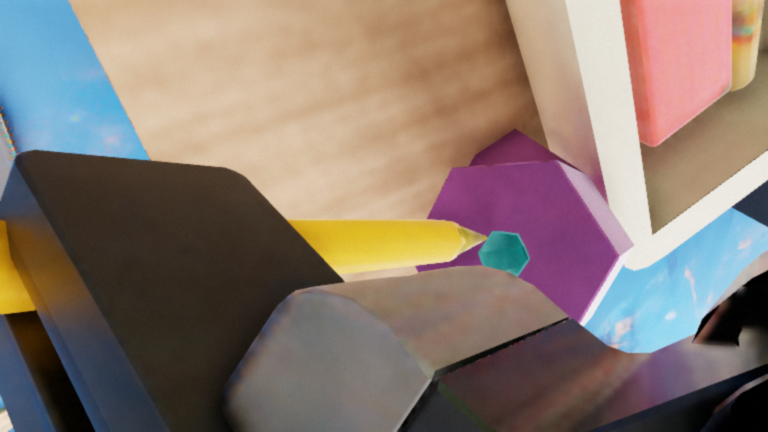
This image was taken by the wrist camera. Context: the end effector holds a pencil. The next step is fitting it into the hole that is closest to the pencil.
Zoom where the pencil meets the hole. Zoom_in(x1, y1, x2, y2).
zoom_in(380, 160, 550, 330)
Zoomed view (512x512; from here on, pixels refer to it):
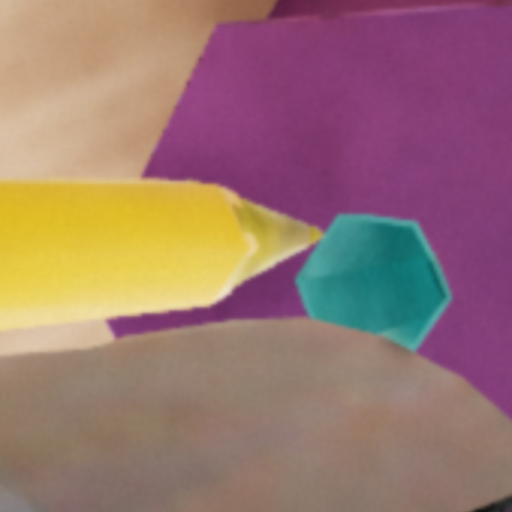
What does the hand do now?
Swing the pencil's rear end 8° closer to the camera, pivoting on its leading end. Move the pencil 0.0044 m down in the image and 0.0020 m closer to the camera. Then guide it straight in.
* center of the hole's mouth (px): (371, 288)
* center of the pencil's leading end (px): (321, 234)
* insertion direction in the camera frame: [0.48, 0.00, 0.88]
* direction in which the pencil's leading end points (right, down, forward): [0.60, 0.01, 0.80]
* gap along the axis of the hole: 0.0027 m
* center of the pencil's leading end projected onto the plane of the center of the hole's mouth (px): (333, 233)
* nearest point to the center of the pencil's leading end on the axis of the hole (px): (360, 290)
